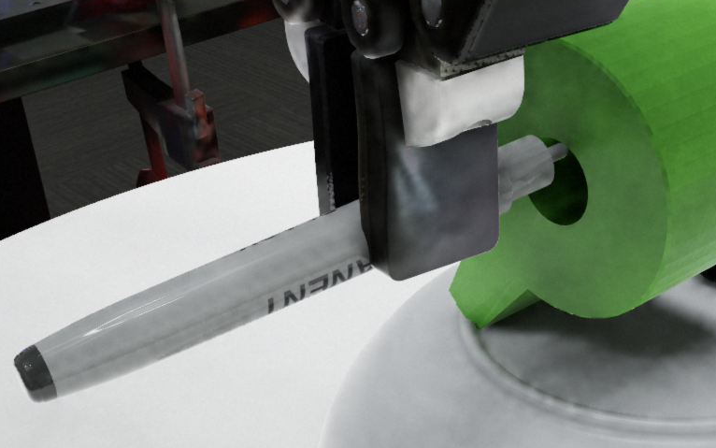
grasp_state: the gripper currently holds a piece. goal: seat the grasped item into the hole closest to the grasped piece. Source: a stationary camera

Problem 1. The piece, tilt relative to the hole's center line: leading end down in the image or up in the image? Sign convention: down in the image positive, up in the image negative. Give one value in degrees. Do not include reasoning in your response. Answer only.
0
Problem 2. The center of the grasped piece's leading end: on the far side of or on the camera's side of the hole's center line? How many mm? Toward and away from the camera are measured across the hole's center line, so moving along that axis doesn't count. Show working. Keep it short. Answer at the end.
Leading end at (566, 148), hole at (554, 181)
Gap along the axis ≈ 0.8 mm
Pushed straight in, it lands at (569, 146)
Its miss has a component of 27.9 px towards the camera
Scale that way ≈ 3.61 px/mm
Offset = 27.9 / 3.61 = 7.7 mm
=> camera's side, 7.7 mm
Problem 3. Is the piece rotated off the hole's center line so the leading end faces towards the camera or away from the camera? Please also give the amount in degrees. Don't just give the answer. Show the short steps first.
If it were straight, the piece would be seen about 49° from end-on
It's seen about 57° from end-on
Its rear end leans 57 - 49 = 8° away from the camera, so its leading end points towards the camera
=> towards, 8°
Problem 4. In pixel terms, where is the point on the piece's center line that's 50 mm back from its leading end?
(327, 250)
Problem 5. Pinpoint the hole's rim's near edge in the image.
(582, 169)
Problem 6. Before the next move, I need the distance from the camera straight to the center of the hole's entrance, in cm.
23.2 cm
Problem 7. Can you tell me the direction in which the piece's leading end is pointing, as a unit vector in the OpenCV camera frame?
[0.84, -0.38, 0.39]
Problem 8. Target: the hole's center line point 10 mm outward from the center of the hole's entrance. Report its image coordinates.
(514, 198)
